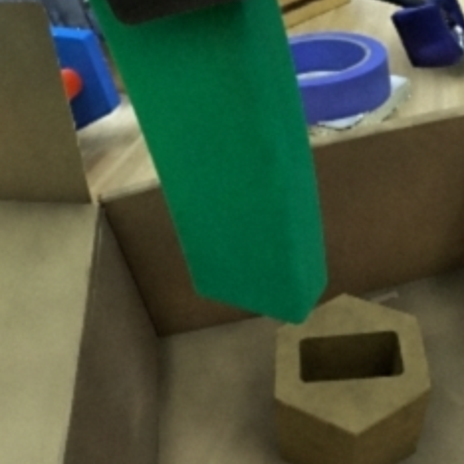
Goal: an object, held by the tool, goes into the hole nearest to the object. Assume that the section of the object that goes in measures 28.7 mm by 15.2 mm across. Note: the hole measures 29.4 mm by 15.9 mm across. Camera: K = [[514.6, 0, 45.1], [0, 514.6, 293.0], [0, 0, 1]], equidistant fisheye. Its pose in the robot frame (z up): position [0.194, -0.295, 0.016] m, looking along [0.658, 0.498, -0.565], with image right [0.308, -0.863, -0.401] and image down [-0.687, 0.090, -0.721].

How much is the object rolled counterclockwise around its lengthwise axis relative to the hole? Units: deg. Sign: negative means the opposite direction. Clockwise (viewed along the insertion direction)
-28

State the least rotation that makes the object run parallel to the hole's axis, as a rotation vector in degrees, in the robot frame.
[0, 0, 0]

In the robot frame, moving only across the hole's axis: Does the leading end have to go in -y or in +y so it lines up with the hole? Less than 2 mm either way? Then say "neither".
-y

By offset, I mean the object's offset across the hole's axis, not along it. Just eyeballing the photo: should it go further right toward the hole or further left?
It should go further right.

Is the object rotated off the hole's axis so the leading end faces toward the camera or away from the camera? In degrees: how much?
0°

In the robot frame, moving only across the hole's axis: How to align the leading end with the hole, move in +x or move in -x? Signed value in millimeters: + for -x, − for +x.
-5.8

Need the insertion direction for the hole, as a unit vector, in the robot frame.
[0.00, 0.00, -1.00]

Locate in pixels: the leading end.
[260, 287]

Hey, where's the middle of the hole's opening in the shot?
[350, 356]

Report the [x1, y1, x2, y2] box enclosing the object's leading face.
[192, 254, 330, 328]

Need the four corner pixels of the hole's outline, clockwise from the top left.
[298, 338], [397, 330], [404, 375], [299, 382]

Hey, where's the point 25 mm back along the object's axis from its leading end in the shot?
[240, 195]

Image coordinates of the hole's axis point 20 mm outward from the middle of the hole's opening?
[350, 303]

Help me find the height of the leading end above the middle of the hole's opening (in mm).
33.5 mm

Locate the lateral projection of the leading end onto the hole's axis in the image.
[349, 261]

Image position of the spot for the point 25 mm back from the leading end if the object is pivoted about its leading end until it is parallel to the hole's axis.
[240, 195]

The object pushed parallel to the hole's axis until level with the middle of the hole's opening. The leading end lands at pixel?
[275, 378]

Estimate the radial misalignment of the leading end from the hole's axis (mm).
22.2 mm
